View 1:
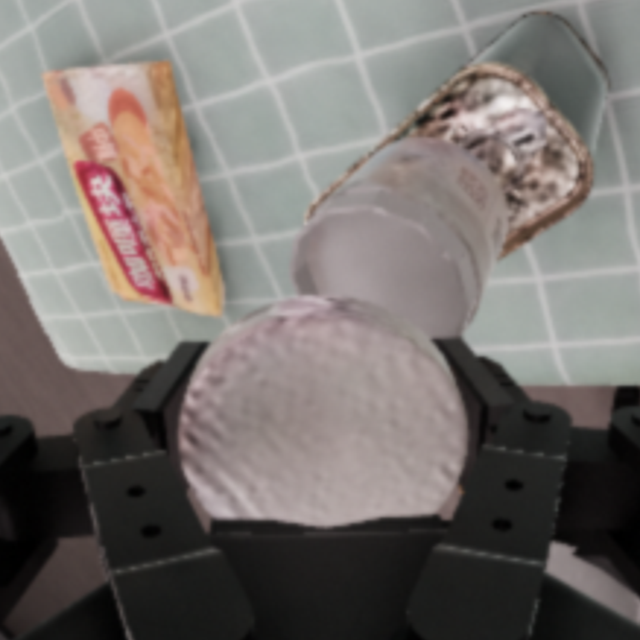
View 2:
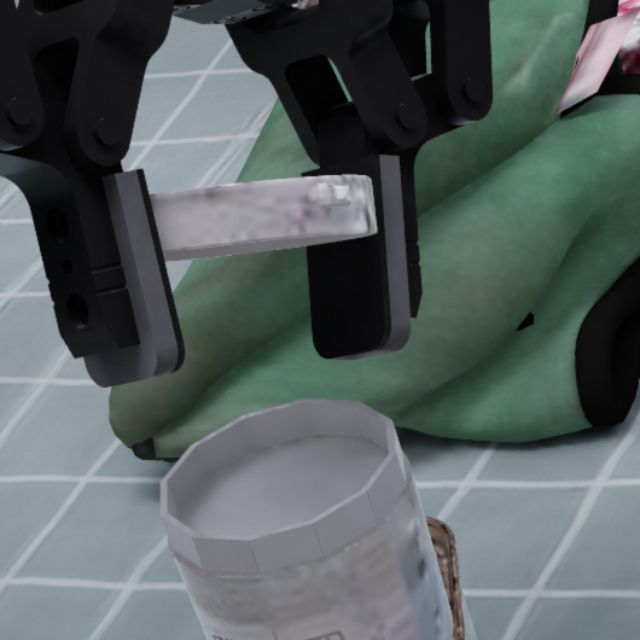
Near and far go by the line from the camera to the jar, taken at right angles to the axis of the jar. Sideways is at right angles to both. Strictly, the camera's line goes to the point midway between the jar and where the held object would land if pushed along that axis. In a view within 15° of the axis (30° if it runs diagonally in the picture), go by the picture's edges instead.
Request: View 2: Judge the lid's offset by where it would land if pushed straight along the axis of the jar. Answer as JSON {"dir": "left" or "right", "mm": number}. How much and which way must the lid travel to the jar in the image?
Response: {"dir": "left", "mm": 6}
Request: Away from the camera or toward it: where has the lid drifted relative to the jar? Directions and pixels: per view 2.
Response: Away from it
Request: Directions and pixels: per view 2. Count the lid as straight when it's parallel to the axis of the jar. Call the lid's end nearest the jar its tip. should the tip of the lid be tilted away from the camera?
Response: yes
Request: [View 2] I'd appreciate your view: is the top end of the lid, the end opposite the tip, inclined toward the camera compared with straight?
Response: No
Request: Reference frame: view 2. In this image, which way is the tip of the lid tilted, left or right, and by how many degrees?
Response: Left, 12.2 degrees
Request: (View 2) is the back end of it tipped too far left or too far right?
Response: right
